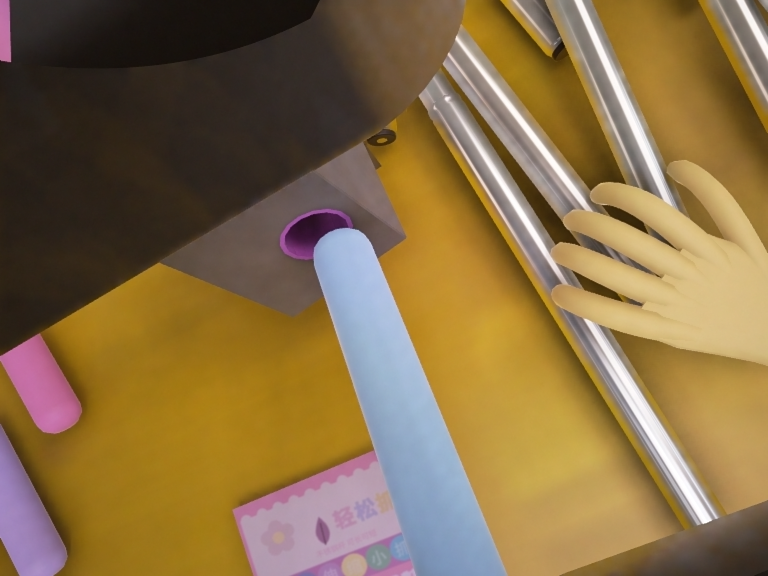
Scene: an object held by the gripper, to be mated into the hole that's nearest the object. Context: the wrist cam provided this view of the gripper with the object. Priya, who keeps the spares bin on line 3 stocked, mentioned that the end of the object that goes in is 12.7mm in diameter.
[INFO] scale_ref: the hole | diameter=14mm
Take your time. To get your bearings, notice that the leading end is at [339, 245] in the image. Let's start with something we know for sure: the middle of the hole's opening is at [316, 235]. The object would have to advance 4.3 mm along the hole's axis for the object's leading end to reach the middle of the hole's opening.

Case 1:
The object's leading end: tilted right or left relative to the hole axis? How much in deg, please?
Right, 1°

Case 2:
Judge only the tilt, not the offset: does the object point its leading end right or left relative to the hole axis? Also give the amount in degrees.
Right, 1°

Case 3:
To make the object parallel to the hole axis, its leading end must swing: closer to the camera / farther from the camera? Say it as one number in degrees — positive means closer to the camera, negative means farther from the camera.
4

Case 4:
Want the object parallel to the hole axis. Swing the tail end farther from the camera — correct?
Yes

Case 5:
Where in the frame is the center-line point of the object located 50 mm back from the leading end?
[420, 464]

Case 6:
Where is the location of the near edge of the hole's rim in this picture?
[308, 215]

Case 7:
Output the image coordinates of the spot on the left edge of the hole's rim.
[285, 247]

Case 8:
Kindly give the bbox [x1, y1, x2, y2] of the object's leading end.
[312, 225, 366, 264]

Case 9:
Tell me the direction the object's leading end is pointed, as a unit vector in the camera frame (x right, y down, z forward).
[-0.31, -0.76, 0.57]

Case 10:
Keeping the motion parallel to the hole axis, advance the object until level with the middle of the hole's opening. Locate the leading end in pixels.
[333, 230]
